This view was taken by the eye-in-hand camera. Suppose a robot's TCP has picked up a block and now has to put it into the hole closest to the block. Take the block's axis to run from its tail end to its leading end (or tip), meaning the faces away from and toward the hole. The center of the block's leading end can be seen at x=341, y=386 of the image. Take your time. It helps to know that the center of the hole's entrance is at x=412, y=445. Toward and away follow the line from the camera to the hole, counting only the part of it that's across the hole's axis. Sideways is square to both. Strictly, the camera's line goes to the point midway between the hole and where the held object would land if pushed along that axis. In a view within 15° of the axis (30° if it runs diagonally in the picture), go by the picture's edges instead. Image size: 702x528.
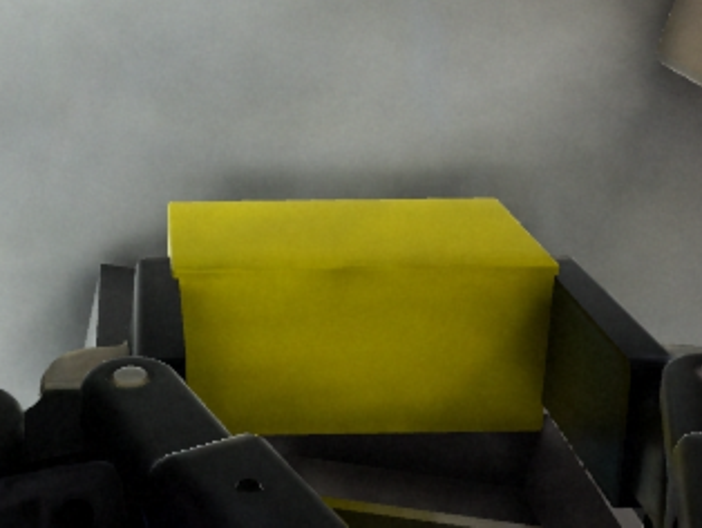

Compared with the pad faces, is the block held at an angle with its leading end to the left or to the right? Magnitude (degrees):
0°
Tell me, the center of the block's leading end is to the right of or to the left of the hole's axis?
left
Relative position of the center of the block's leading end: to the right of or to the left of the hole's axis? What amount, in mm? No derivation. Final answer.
left, 14.2 mm
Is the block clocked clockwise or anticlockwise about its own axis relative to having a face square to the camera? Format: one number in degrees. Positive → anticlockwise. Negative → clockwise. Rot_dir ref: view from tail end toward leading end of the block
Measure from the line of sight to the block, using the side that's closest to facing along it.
12
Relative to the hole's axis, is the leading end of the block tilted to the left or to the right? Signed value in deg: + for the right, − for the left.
11
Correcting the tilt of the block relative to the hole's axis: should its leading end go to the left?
yes
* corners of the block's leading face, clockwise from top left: x=168, y=346, x=484, y=342, x=543, y=432, x=172, y=438
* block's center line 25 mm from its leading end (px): x=347, y=253
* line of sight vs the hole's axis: 58°
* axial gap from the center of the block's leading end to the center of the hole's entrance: 7.3 mm
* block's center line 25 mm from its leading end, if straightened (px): x=377, y=258
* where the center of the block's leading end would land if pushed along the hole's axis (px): x=331, y=421
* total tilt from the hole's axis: 11°
